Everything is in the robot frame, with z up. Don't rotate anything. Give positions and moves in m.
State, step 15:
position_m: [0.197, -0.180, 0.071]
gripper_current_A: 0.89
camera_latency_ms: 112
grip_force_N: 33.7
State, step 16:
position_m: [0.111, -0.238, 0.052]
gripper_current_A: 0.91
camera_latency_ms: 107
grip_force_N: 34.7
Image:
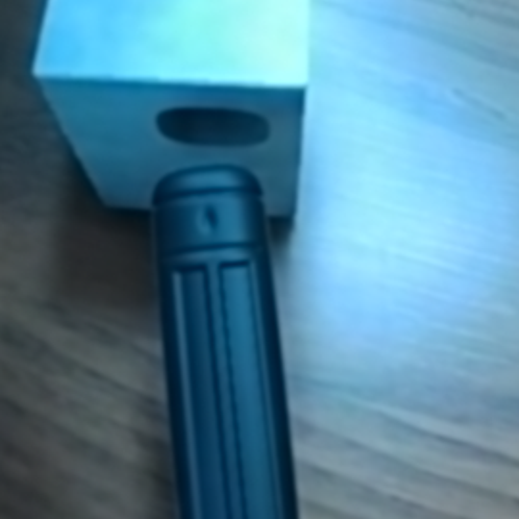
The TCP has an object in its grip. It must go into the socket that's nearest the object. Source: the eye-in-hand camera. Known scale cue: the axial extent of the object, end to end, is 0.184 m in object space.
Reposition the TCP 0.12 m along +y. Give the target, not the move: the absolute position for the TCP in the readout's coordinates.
[0.111, -0.118, 0.052]

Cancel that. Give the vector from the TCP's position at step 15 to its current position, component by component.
[-0.086, -0.058, -0.019]

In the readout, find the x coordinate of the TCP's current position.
0.111 m

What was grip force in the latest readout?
34.7 N
